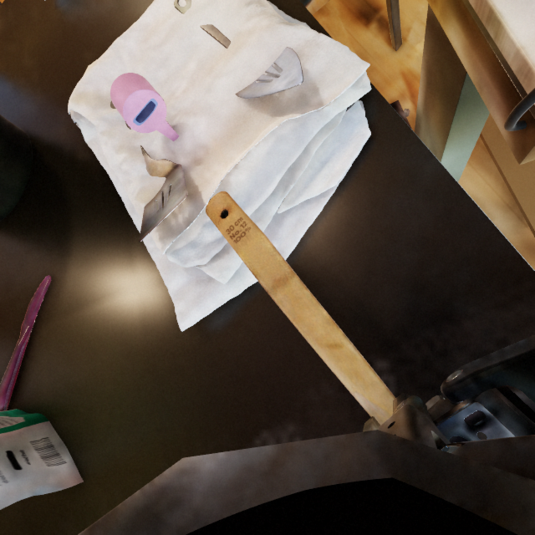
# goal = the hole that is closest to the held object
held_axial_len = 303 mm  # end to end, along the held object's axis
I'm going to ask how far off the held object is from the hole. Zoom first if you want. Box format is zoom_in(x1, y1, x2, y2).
zoom_in(60, 10, 330, 280)
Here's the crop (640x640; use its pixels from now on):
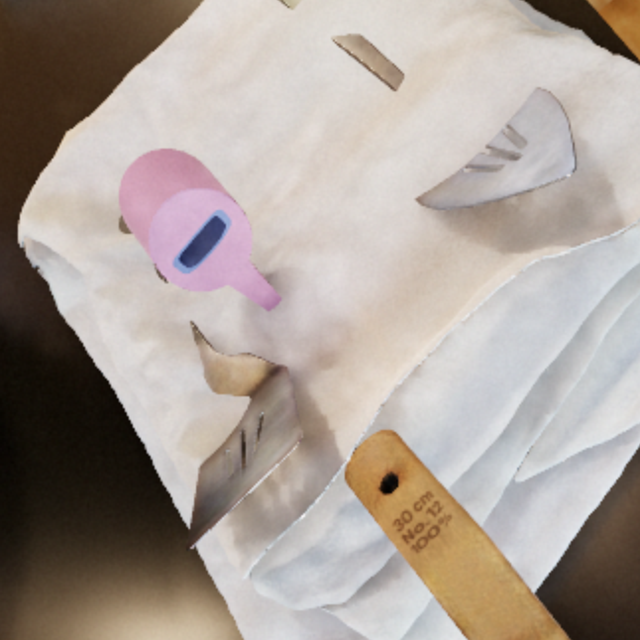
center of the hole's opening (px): (203, 243)
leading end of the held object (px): (365, 450)
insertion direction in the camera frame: [-0.57, -0.73, 0.38]
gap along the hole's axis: 124.6 mm
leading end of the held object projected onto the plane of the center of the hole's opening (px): (204, 244)
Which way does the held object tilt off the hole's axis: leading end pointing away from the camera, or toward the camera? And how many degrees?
away, 7.9°
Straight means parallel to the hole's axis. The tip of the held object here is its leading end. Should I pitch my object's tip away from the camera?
No.
